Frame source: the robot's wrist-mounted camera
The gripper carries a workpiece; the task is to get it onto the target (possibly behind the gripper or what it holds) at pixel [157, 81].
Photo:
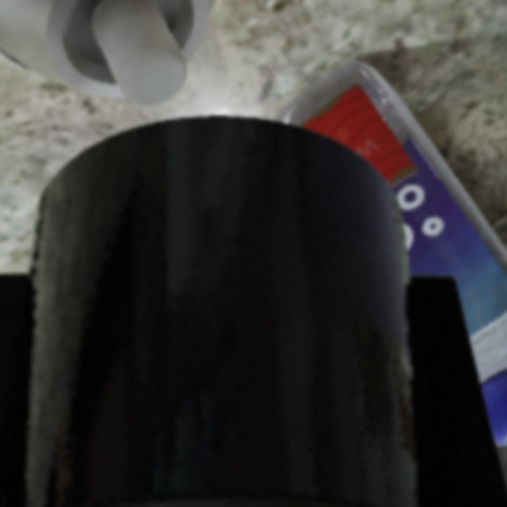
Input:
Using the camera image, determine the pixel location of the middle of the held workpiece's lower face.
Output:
(219, 245)
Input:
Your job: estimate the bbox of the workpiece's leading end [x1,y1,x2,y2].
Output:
[35, 114, 403, 336]
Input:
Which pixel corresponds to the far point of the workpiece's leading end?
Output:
(261, 333)
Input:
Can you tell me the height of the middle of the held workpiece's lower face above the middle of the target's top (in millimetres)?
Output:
37.8
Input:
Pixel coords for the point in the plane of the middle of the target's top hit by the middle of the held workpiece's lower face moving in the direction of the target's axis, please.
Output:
(133, 73)
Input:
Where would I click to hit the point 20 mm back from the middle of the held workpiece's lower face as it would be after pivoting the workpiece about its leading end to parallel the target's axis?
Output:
(276, 358)
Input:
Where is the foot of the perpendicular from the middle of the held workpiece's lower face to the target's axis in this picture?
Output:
(244, 250)
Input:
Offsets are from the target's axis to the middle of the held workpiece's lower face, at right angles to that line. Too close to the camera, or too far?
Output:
Too close.
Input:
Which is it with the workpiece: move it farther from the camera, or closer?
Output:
Move it farther from the camera, 4.0 mm.
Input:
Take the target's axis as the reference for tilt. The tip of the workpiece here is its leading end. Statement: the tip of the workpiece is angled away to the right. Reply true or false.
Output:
true
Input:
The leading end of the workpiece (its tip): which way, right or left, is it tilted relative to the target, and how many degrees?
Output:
Right, 21°
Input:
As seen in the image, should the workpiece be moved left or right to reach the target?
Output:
Right
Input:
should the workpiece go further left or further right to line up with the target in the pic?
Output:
further right
